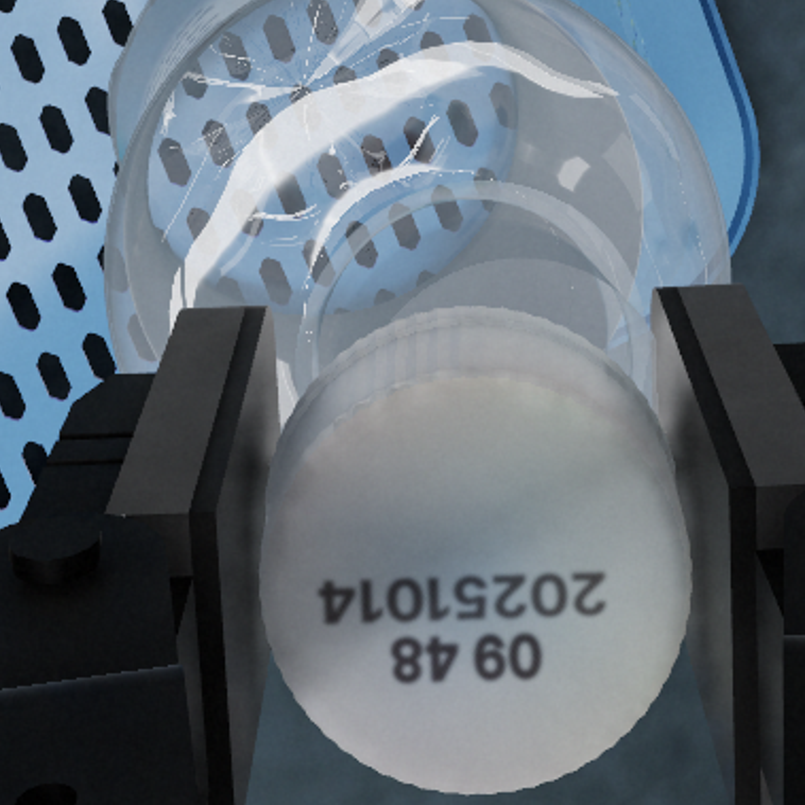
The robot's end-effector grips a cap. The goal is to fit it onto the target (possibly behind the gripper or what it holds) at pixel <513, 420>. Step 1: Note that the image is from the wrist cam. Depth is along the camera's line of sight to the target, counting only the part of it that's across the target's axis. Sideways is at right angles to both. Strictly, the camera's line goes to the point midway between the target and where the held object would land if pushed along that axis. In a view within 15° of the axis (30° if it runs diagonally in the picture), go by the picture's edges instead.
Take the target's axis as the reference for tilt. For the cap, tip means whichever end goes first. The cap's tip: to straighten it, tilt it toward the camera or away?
Toward, by 6°.

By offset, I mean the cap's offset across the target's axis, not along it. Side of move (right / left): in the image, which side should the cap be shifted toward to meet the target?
Right

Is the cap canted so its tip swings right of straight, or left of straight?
Right

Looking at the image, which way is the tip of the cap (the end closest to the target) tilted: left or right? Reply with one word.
right

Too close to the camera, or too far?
Too far.

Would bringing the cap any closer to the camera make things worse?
No
